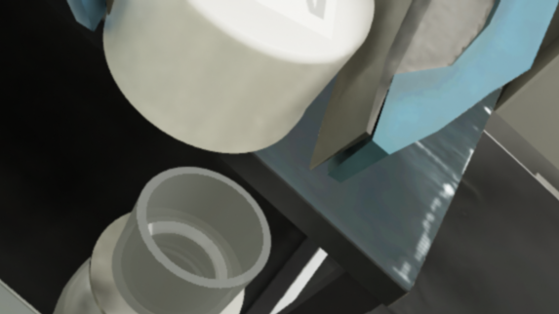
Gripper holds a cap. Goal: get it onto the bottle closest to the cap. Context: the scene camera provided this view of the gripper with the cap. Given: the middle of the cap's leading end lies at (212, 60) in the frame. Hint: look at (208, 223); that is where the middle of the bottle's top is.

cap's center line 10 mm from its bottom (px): (231, 25)
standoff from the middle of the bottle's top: 36 mm
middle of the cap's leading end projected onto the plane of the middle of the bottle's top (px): (157, 171)
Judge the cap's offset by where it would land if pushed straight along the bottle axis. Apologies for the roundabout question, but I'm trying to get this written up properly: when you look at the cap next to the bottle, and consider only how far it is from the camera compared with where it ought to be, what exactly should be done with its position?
Move it closer to the camera
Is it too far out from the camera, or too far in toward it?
Too far out from the camera, 6 mm.
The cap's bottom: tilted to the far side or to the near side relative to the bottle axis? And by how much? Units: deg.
12 degrees to the far side
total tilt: 13 degrees
